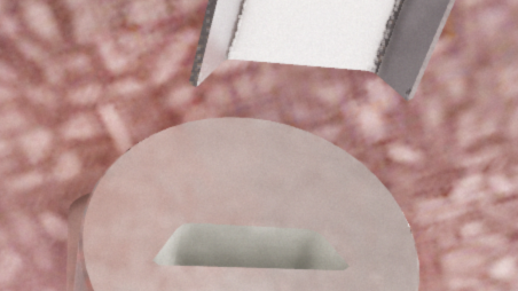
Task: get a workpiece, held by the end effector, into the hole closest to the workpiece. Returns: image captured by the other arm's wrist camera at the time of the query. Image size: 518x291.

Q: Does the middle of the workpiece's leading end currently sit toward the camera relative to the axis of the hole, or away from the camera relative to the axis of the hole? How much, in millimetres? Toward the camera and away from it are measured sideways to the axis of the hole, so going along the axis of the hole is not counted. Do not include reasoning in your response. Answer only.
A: Toward, 0.4 mm
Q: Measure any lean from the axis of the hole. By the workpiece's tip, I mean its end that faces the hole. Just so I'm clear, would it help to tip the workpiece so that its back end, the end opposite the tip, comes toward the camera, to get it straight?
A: Yes
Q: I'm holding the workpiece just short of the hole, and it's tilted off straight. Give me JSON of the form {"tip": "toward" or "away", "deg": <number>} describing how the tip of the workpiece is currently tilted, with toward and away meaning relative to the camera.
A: {"tip": "toward", "deg": 6}
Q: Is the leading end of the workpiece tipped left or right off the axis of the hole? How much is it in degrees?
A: Left, 1°
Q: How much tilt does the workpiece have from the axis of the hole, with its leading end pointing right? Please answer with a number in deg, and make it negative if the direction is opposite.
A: -1
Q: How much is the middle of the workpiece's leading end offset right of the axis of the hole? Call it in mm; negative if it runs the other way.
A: -0.3
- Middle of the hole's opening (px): (249,245)
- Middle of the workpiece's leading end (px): (298,75)
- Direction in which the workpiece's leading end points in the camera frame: [-0.07, 0.60, 0.80]
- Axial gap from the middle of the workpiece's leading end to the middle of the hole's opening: 29.4 mm
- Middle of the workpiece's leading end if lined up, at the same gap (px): (302,73)
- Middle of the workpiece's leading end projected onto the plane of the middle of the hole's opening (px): (246,247)
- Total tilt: 6°
